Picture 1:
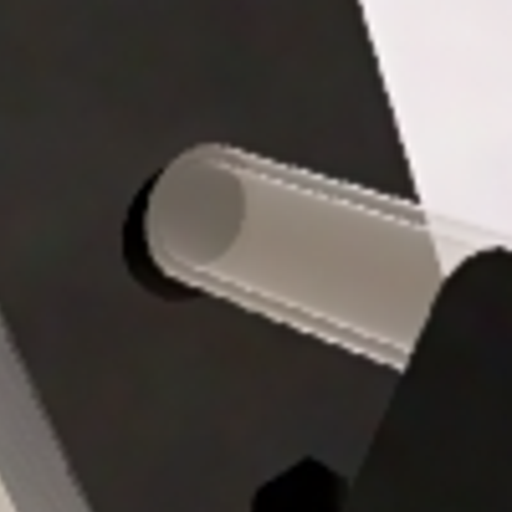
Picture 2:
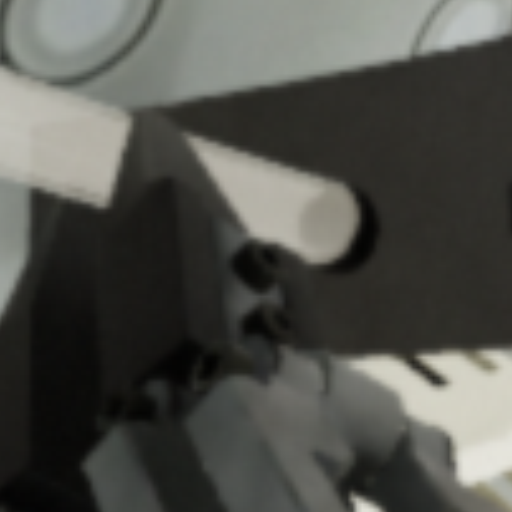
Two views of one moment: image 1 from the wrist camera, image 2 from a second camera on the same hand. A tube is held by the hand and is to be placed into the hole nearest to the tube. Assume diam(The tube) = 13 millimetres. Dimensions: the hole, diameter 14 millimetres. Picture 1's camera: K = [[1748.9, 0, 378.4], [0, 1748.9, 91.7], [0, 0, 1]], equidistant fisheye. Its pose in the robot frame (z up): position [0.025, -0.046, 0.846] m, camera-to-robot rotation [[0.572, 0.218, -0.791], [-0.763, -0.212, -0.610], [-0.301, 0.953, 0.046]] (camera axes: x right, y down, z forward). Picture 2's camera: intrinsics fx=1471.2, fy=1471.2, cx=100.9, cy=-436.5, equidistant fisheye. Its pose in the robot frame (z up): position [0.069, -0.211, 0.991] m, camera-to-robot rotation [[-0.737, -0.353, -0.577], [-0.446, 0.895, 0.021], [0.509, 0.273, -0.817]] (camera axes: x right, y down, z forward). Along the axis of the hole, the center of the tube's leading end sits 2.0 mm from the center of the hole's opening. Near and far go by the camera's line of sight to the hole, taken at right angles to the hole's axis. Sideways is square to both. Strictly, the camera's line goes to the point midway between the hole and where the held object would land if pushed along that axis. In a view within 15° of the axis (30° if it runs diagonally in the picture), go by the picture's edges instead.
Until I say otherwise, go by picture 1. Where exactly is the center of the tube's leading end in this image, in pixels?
(203, 213)
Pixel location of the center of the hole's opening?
(188, 230)
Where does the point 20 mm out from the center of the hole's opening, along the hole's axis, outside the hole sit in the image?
(303, 297)
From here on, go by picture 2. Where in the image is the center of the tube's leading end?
(324, 223)
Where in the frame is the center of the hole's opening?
(341, 230)
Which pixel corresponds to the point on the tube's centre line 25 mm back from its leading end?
(212, 190)
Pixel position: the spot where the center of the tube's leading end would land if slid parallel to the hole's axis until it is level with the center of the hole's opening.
(332, 223)
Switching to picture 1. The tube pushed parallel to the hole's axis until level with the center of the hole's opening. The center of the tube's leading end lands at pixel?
(192, 208)
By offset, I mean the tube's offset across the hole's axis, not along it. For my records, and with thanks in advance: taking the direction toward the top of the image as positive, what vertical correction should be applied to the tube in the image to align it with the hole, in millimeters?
-2.0 mm
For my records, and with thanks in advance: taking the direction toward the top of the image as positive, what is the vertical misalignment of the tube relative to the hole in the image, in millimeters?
+2.0 mm
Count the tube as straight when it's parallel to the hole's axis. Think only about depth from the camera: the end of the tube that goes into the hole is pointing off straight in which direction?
Toward the camera
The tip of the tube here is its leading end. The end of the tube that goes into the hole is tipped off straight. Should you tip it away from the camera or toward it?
away
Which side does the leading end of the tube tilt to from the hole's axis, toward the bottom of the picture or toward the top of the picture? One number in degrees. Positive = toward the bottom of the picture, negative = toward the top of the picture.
+6
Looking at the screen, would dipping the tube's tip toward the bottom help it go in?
No
